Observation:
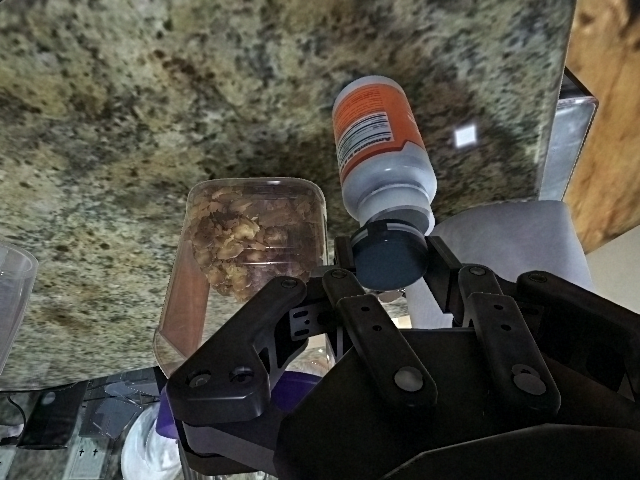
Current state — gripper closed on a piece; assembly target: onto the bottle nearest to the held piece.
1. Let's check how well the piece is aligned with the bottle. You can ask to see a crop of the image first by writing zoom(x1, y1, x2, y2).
zoom(320, 160, 480, 320)
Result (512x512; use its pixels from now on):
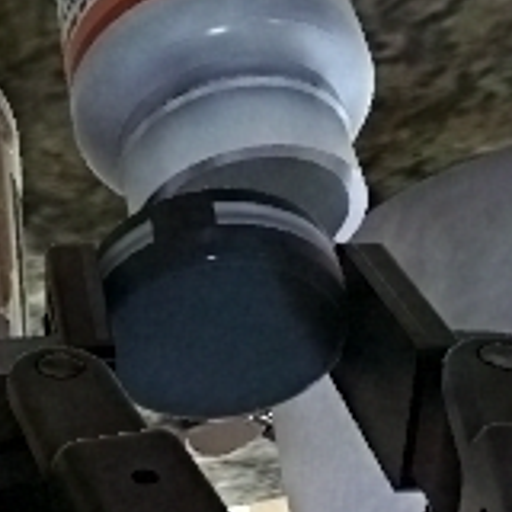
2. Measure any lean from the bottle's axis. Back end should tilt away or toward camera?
away
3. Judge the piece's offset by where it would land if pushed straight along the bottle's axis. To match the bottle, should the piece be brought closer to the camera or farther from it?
Closer
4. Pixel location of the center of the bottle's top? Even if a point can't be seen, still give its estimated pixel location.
(248, 222)
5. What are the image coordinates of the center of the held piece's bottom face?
(208, 278)
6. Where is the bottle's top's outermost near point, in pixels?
(234, 148)
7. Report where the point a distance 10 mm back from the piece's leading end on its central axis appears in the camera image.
(217, 326)
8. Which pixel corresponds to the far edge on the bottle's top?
(260, 285)
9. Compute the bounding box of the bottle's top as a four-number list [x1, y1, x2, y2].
[133, 144, 367, 289]
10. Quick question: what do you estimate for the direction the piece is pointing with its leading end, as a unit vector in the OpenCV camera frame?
[0.00, -0.70, 0.71]
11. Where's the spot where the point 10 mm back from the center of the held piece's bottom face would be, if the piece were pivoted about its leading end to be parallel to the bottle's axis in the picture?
(219, 332)
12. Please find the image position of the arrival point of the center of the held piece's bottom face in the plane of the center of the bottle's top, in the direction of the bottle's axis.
(202, 248)
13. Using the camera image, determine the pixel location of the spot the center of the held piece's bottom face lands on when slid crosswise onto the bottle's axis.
(256, 252)
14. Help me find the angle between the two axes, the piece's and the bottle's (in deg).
9.5 deg
